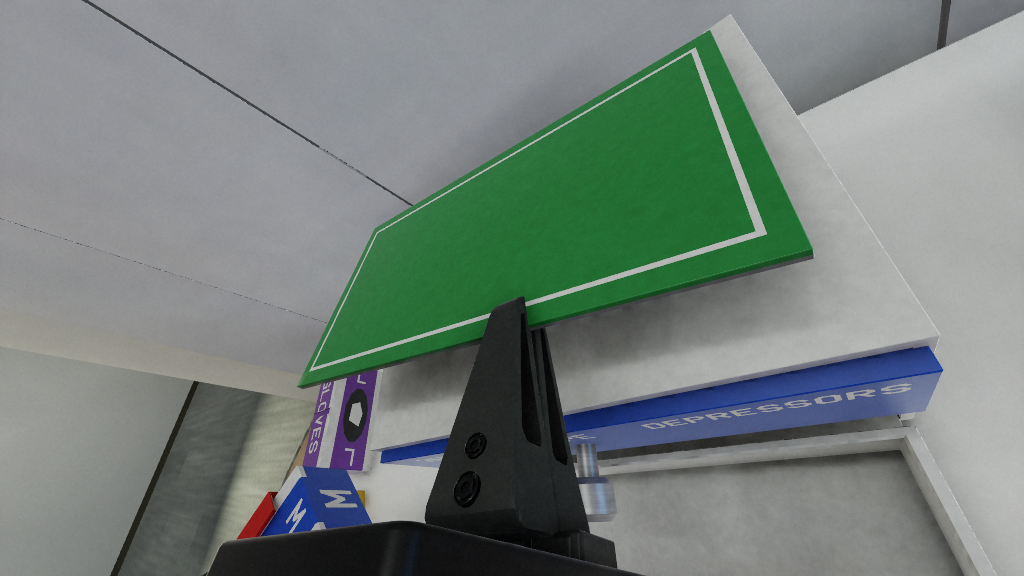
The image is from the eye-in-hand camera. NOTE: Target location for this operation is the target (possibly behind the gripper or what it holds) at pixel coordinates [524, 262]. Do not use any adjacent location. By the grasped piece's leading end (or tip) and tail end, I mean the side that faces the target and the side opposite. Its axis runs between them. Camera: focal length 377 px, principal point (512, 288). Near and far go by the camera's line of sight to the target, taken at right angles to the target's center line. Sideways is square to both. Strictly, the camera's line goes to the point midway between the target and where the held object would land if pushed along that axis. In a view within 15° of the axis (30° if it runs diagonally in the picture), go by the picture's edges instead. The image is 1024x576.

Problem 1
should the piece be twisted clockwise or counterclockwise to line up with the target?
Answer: counterclockwise

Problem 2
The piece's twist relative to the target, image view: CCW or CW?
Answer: CW

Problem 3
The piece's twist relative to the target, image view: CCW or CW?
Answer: CW

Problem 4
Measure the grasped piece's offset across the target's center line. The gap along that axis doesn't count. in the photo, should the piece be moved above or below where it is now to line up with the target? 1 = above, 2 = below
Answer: 1

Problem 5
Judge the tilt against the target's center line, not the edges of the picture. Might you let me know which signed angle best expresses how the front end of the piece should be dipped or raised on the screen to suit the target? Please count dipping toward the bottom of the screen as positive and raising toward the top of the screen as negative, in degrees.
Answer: -9.8°

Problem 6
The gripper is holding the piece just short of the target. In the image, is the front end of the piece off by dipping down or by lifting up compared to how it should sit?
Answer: down
